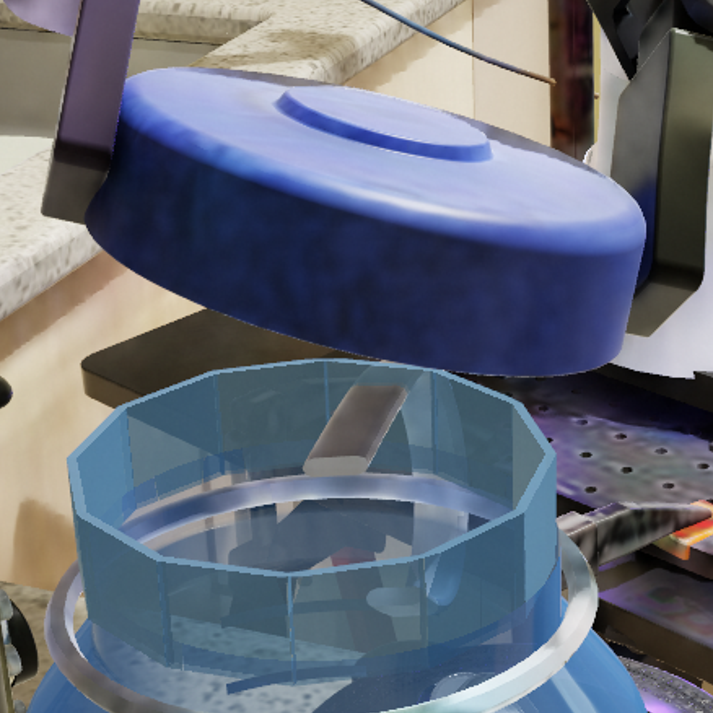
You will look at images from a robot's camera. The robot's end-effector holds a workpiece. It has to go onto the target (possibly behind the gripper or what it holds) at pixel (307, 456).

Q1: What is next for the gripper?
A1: Tilt the workpiece's tail end 16° left and 4° to the near side, pivoting on its leading end. Move the workpiece 7 mm left and 6 mm to the near side. Then guide it straight on.

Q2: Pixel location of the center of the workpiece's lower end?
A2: (353, 281)

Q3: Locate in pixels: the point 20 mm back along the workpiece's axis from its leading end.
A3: (389, 138)

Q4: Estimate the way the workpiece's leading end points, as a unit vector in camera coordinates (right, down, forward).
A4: [-0.22, 0.91, 0.36]

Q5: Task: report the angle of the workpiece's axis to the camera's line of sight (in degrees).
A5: 74°

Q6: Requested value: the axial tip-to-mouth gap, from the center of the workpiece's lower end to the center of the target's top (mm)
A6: 23 mm

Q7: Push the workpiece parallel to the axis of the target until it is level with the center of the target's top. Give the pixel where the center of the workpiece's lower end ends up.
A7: (360, 434)

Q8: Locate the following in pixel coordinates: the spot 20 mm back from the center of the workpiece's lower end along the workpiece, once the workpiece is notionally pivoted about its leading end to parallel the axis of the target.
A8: (347, 138)
